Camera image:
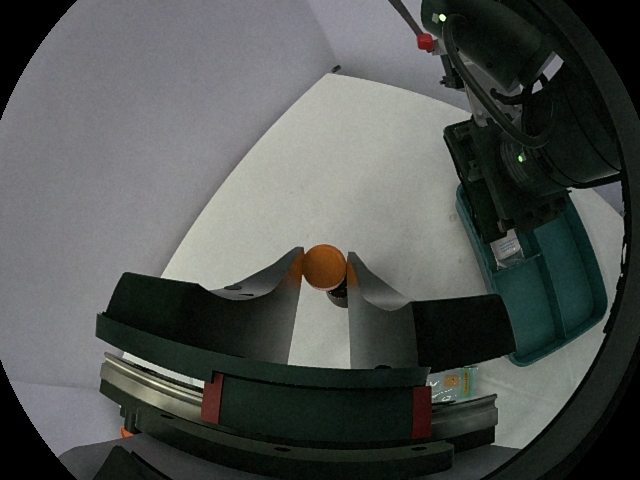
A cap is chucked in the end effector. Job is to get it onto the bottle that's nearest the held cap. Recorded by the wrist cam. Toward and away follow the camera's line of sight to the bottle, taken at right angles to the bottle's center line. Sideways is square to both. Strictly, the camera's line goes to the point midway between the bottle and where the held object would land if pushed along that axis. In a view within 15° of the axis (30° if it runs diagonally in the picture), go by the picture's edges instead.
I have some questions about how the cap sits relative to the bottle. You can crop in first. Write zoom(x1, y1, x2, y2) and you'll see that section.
zoom(280, 230, 380, 330)
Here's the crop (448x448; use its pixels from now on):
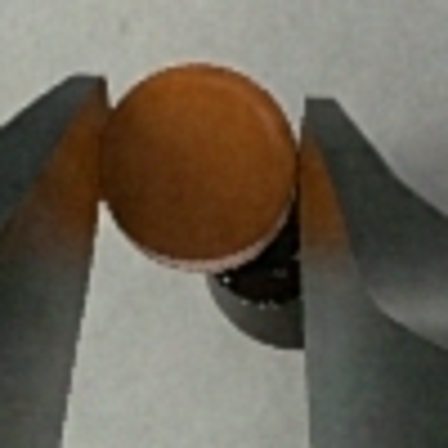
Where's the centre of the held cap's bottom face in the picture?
(200, 178)
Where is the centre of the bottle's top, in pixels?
(245, 216)
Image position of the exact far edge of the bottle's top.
(191, 188)
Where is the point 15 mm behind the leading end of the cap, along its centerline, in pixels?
(196, 161)
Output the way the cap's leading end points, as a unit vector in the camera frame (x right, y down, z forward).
[0.05, 0.27, 0.96]
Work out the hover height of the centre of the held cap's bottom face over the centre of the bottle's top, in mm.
29.0 mm
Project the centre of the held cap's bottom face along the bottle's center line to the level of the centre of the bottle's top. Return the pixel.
(260, 210)
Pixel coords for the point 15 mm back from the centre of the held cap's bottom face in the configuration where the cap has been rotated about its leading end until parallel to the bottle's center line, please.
(160, 156)
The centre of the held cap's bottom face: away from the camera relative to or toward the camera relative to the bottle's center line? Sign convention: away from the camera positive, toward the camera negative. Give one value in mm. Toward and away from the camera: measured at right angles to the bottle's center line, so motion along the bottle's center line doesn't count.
-2.0
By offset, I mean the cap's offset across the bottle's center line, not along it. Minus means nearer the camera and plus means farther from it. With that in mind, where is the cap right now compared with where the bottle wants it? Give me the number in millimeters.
-2.0 mm
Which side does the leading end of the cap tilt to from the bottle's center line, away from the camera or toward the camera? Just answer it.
away
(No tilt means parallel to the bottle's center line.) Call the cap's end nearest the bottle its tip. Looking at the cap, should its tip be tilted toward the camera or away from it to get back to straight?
toward
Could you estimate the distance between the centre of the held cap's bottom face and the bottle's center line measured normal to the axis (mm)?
2.9 mm
